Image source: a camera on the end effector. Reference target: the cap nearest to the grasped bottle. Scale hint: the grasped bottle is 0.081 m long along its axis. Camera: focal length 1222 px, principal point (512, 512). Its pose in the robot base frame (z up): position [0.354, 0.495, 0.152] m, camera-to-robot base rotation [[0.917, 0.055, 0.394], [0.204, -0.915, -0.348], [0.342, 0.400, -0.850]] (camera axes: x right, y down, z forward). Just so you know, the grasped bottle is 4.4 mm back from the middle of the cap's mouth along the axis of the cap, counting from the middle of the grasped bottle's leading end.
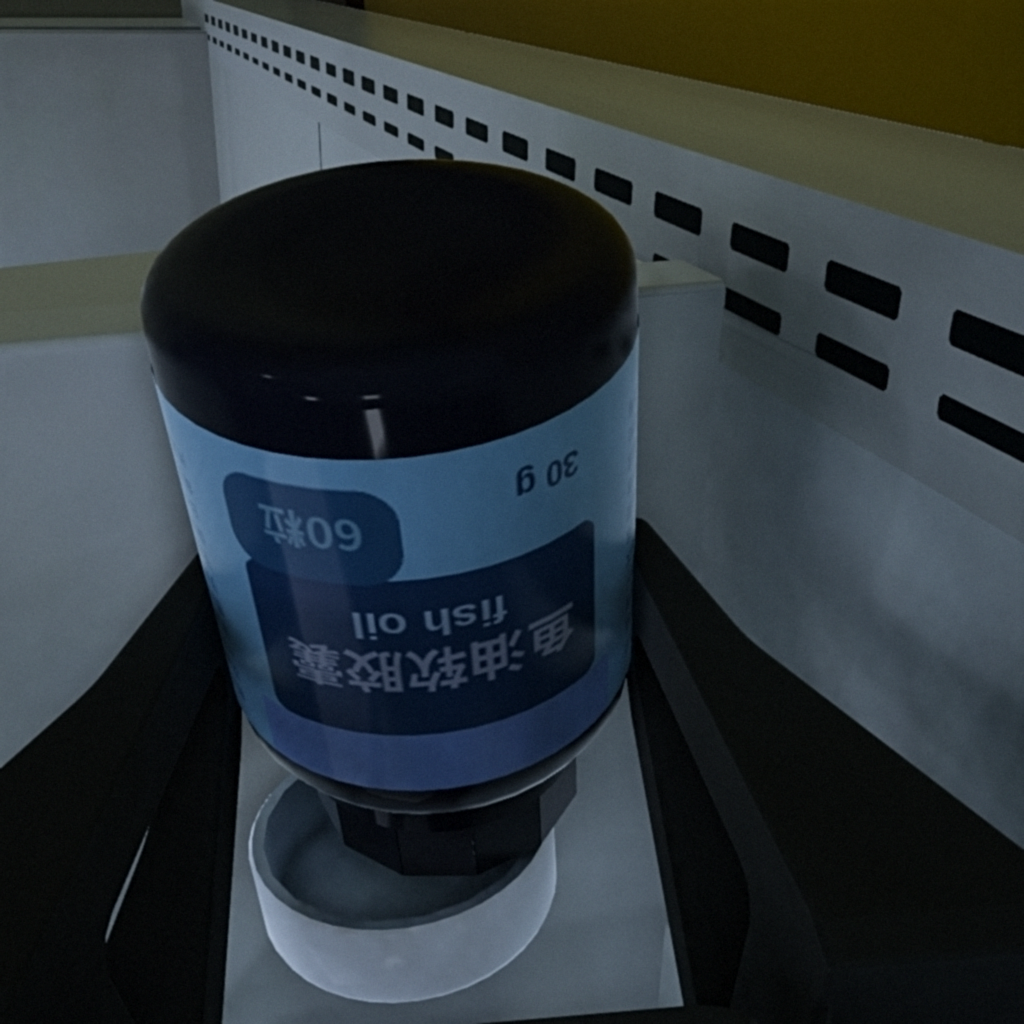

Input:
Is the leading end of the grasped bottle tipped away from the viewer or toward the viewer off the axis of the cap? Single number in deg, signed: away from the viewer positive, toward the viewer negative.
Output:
11
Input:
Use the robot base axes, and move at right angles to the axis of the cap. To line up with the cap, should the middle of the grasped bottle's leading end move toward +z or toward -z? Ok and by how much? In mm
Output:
1.9 mm +z
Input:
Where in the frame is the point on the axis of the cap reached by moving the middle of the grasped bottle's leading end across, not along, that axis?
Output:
(397, 793)
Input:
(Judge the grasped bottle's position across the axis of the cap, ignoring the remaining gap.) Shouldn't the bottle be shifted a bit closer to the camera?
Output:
Yes
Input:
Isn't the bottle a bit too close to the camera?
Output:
No
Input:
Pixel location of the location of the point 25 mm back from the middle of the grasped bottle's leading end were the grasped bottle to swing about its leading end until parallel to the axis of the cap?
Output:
(431, 620)
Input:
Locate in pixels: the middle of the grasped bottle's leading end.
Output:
(449, 769)
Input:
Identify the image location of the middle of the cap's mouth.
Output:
(401, 818)
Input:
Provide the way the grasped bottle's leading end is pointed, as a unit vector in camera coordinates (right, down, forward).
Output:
[0.05, 0.79, 0.61]
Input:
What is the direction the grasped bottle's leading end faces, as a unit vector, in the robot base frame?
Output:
[0.33, -0.93, -0.18]
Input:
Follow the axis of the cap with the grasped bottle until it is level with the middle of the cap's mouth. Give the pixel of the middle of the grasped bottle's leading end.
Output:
(452, 793)
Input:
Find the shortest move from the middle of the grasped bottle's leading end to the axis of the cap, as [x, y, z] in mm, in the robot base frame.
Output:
[-7.8, -2.4, 1.9]
